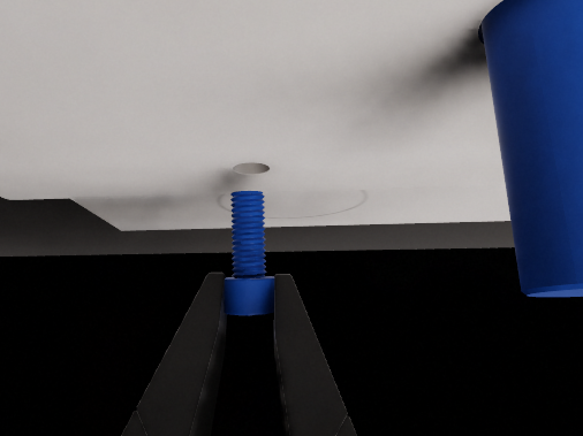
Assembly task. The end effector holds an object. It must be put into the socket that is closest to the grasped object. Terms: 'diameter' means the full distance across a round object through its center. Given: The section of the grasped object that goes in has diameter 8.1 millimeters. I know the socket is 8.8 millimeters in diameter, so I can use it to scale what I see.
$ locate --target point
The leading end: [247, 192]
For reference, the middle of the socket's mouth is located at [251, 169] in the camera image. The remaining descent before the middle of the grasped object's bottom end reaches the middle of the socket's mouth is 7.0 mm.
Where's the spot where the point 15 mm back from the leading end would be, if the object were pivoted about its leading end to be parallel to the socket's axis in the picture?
[248, 254]
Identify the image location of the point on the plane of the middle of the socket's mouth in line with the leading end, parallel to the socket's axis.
[247, 165]
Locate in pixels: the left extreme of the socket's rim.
[233, 169]
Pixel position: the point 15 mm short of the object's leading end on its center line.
[248, 255]
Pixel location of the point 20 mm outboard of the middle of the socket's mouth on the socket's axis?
[252, 248]
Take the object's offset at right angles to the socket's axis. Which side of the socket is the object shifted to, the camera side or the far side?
The camera side, 2.9 mm.
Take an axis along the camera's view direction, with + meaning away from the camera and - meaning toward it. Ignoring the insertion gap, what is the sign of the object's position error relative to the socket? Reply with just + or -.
-
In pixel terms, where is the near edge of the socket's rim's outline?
[251, 163]
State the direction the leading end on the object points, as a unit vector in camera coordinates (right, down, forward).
[-0.02, -0.99, 0.10]
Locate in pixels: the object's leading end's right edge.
[264, 192]
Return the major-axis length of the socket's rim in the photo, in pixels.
36
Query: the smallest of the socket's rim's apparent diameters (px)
11
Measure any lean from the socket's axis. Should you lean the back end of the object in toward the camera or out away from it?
toward
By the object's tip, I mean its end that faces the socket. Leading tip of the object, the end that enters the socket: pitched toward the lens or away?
Toward the lens
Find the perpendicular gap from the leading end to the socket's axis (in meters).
0.0031
